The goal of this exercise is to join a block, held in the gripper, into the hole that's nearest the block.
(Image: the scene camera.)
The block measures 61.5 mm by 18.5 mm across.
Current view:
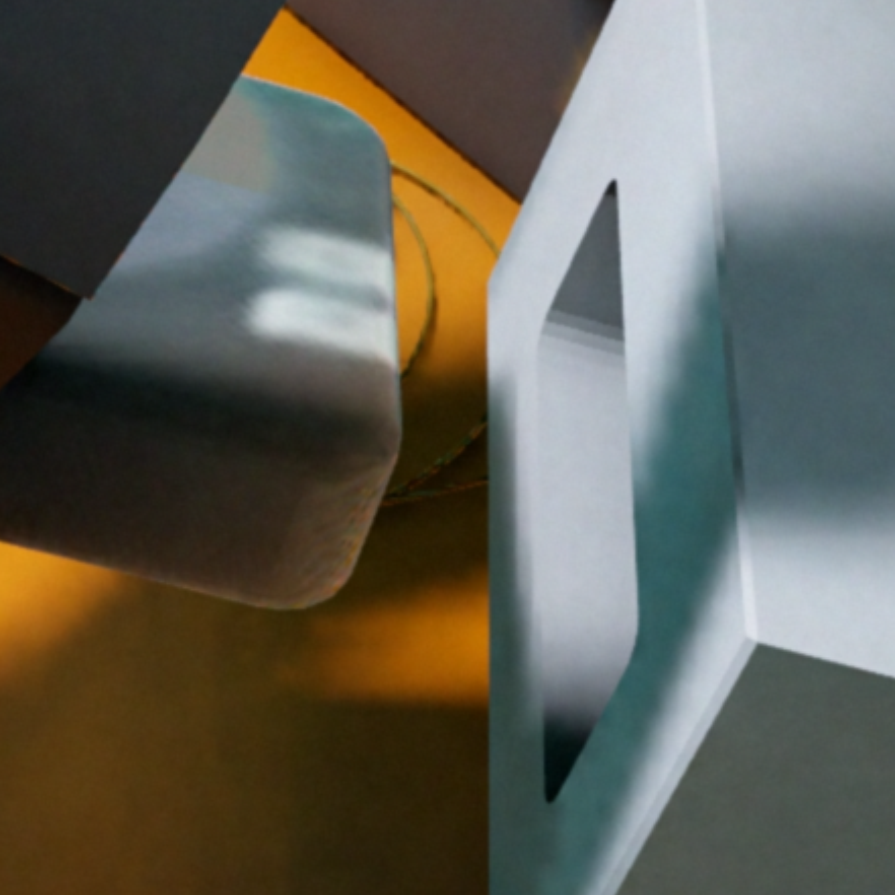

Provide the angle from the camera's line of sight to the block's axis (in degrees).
80°
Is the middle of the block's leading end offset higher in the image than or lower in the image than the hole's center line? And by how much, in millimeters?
Higher, 5.3 mm
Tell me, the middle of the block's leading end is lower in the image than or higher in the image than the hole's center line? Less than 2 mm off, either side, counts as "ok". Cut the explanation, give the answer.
Higher
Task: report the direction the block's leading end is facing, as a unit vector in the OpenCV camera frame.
[0.94, 0.25, 0.23]
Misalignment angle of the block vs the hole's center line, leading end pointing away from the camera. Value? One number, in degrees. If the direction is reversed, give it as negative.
0
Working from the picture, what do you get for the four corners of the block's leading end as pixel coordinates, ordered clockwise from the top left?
[396, 127], [411, 452], [345, 614], [340, 277]
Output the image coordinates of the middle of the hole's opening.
[582, 474]
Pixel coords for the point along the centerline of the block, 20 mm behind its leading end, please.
[158, 300]
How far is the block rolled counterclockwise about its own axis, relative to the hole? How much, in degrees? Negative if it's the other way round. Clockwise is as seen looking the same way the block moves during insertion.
7
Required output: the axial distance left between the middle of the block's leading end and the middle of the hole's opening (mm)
21.1 mm
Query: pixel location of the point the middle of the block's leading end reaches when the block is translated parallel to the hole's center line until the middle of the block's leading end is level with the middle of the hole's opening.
[591, 416]
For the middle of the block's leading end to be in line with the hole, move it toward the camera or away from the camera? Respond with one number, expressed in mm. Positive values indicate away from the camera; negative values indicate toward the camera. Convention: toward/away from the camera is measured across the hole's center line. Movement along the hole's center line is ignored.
-2.3
